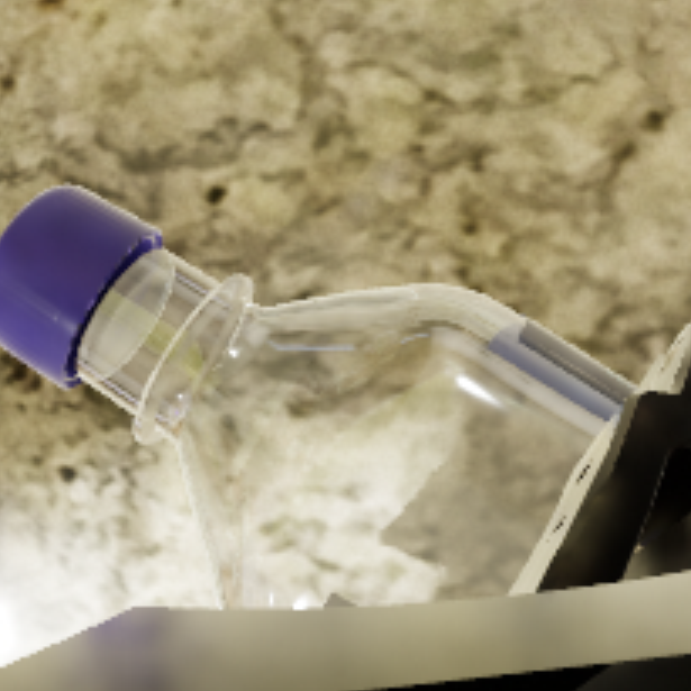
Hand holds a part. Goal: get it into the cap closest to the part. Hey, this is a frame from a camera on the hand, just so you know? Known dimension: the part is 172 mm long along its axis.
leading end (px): (125, 315)
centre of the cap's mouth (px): (114, 311)
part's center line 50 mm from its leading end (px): (387, 480)
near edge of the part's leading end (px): (102, 300)
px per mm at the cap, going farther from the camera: 1.4
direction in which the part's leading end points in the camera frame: [-0.82, -0.48, 0.32]
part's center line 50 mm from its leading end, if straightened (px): (390, 468)
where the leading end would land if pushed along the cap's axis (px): (113, 307)
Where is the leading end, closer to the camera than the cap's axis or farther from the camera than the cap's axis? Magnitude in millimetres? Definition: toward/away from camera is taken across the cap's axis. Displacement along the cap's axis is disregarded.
Unclear from this view: somewhere between 11.0 mm closer and 0.0 mm. A closer look or another angle would help.
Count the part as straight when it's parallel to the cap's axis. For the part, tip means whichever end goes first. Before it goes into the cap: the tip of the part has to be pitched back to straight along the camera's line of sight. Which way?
Toward the lens
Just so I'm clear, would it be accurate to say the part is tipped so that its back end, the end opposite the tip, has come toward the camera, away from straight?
Yes
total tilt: 7°
